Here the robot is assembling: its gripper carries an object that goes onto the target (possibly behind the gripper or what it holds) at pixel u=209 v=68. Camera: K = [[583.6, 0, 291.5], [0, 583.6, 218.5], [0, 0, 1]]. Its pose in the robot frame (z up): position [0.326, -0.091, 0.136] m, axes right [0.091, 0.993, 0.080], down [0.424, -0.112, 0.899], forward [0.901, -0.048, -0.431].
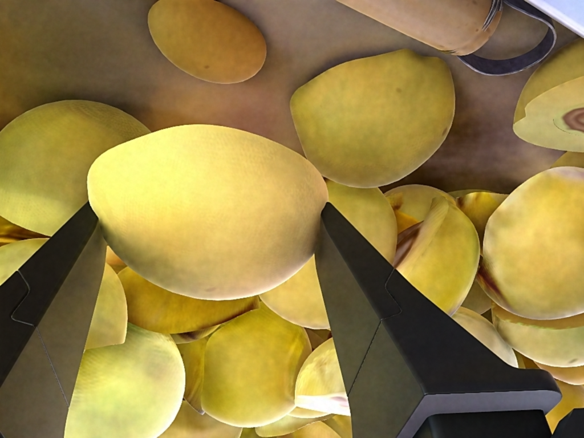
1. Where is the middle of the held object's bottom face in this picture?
x=214, y=197

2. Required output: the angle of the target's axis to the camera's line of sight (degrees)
50

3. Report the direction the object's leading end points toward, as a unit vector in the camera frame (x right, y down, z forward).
[-0.09, -0.86, 0.50]

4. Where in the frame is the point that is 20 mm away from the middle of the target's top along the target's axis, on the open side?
x=210, y=121

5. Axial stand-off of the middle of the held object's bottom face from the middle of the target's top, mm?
43.2 mm

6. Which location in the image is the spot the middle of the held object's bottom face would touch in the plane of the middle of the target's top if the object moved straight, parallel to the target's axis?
x=210, y=77

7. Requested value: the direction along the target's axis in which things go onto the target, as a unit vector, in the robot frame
[0.00, 0.00, -1.00]

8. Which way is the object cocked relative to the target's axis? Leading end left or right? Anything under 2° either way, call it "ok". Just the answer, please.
ok

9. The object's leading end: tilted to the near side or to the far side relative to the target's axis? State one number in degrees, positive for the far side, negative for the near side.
5

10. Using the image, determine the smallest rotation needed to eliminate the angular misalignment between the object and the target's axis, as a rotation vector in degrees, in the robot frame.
[1, 4, 0]

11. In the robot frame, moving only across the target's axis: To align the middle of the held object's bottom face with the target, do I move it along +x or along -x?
-x

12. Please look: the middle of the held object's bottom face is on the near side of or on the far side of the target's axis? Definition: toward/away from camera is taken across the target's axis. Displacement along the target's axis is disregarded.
Far side

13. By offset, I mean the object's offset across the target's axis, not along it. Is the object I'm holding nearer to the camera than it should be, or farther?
It's farther than it should be.

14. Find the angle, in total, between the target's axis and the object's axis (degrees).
5
